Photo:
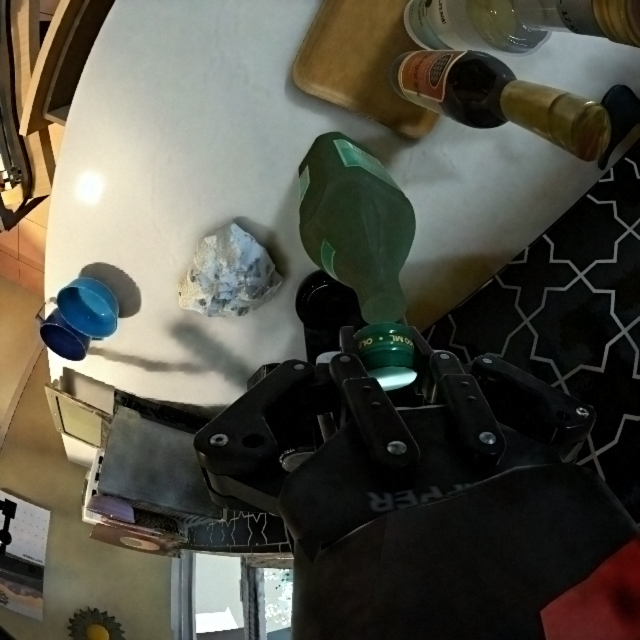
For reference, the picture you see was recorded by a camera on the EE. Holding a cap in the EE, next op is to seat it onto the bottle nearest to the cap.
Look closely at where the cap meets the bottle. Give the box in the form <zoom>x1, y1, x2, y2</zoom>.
<zoom>300, 270, 420, 390</zoom>
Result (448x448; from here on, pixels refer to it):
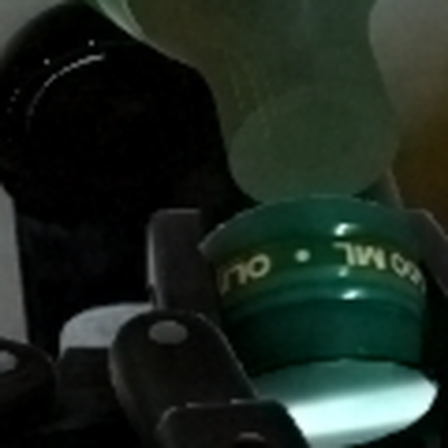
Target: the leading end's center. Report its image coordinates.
x=304, y=254
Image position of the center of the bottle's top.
x=315, y=149
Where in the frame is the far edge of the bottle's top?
x=330, y=205
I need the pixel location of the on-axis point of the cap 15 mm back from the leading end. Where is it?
x=317, y=352
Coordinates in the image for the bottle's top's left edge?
x=230, y=173
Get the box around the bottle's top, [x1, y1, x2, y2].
[229, 83, 400, 209]
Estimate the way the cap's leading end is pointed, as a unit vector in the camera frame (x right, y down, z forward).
[0.00, -0.82, 0.57]
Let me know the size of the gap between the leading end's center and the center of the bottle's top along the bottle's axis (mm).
14.9
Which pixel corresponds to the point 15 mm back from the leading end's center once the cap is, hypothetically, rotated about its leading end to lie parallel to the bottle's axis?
x=327, y=342
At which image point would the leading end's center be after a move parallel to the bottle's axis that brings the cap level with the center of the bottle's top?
x=284, y=176
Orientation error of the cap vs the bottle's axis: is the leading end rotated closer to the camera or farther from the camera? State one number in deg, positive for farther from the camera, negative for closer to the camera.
-8
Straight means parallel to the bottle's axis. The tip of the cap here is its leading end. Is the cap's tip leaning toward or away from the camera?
It's leaning toward the camera.
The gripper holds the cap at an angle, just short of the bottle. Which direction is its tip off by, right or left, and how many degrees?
Right, 6 degrees
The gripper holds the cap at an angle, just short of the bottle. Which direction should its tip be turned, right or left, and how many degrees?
Left, 6 degrees
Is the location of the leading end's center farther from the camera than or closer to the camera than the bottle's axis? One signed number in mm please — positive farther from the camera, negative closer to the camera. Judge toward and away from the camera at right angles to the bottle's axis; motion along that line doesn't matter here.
+3.6
